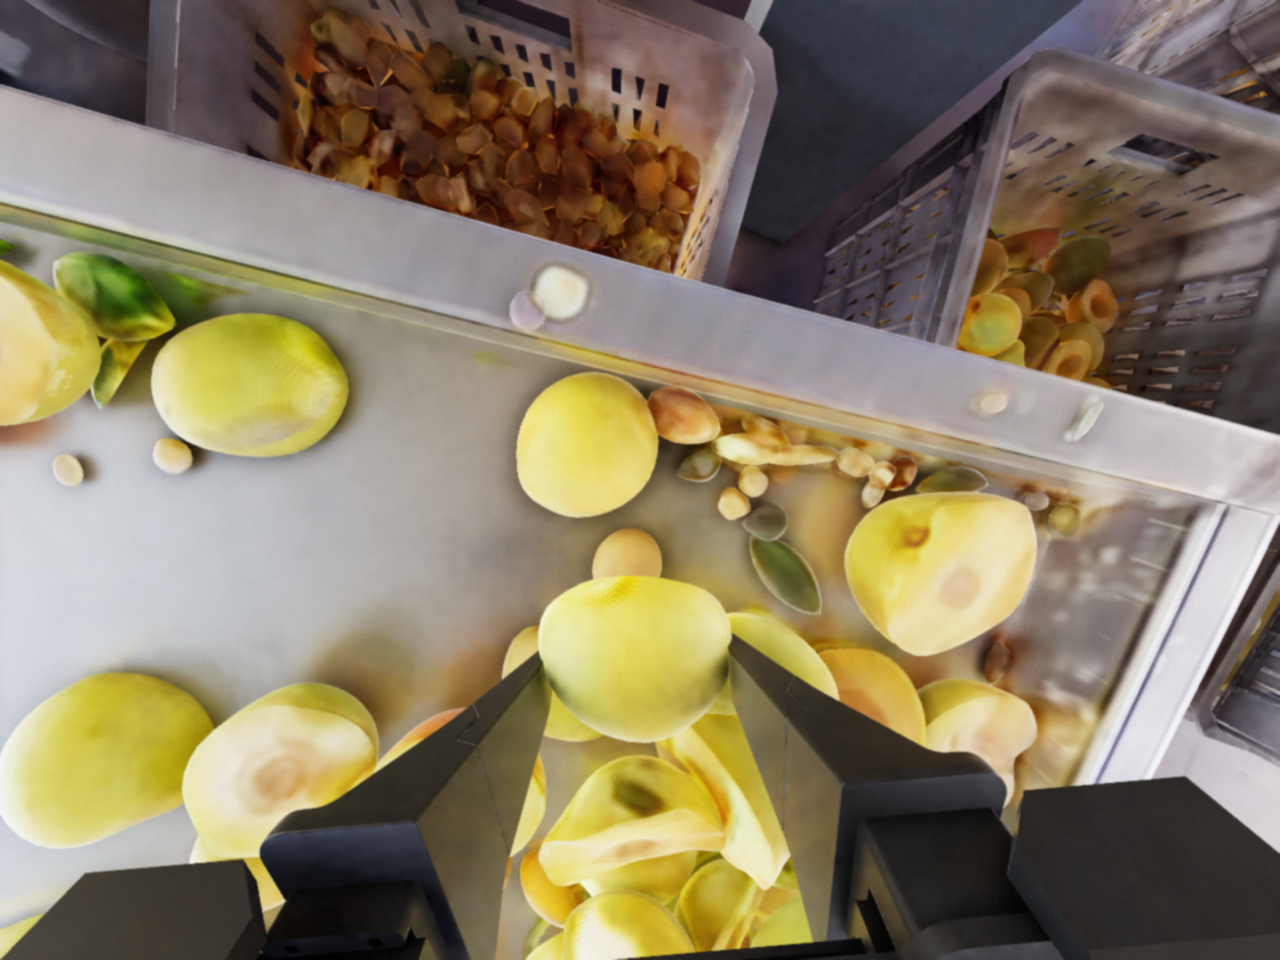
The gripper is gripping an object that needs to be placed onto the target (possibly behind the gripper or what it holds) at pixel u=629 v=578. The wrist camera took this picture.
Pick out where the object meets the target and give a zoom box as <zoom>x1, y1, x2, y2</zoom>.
<zoom>500, 560, 740, 800</zoom>
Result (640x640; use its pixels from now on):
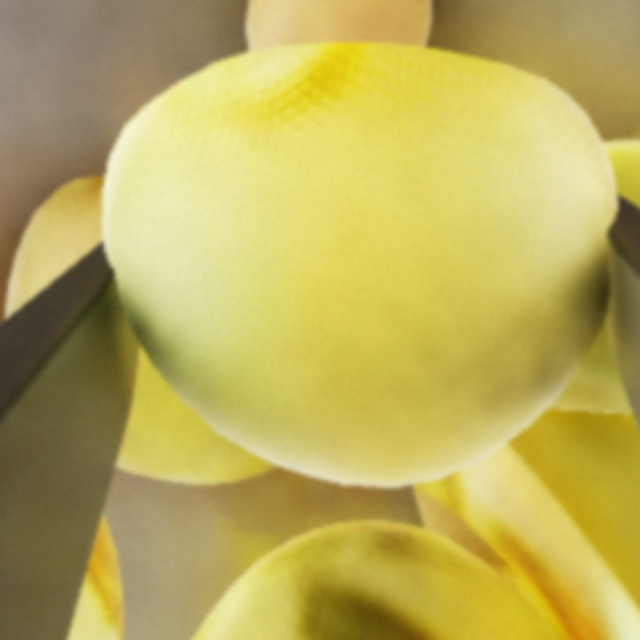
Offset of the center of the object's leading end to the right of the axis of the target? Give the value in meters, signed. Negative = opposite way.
-0.0024
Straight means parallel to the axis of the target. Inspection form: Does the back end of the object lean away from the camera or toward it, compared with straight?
The back end leans 19° away from the camera.
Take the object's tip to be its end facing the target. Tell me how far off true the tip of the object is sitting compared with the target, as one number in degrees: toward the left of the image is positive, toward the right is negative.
-6°
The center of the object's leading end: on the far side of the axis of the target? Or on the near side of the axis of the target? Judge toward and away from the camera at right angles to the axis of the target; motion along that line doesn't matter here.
far side
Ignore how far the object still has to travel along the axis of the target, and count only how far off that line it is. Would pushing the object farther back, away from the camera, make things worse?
Yes
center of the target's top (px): [346, 49]
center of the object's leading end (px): [357, 205]
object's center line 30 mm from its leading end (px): [368, 435]
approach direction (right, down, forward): [-0.10, -0.18, 0.98]
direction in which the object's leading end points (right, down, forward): [-0.05, -0.50, 0.86]
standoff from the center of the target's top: 0.0328 m
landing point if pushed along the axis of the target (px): [338, 92]
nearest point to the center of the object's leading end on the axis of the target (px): [367, 154]
